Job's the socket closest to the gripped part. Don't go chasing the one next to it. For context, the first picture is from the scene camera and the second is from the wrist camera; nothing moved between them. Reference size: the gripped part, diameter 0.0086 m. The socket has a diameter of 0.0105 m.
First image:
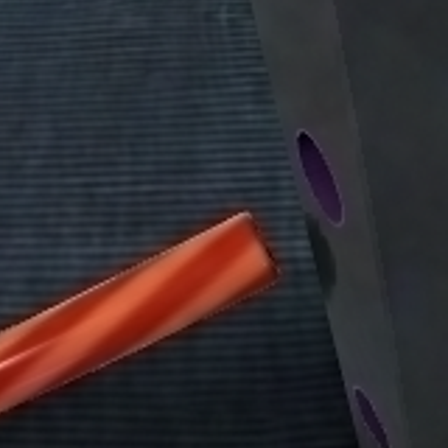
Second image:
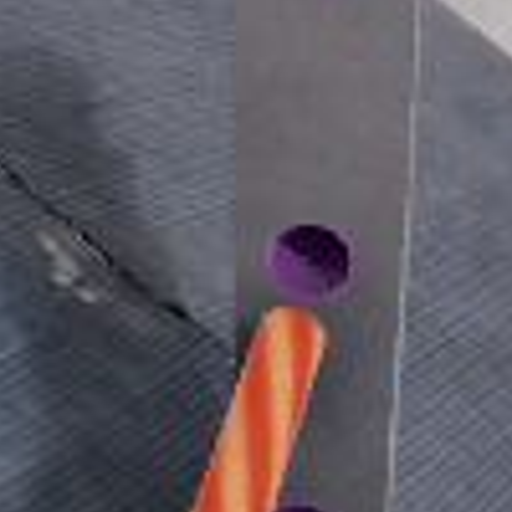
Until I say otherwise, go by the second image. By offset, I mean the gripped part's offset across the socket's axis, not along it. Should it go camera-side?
Yes.

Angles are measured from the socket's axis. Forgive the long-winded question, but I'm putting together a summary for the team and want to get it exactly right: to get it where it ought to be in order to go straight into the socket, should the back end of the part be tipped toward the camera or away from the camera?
Toward

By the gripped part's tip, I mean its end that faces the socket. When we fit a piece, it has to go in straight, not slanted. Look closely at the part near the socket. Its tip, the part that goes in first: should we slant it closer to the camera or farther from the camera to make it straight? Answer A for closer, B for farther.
B

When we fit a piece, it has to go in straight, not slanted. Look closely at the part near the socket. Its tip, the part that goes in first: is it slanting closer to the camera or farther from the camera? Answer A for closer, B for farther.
A

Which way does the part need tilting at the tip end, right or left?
Left

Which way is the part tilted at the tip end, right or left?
Right

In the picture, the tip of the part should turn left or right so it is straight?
left
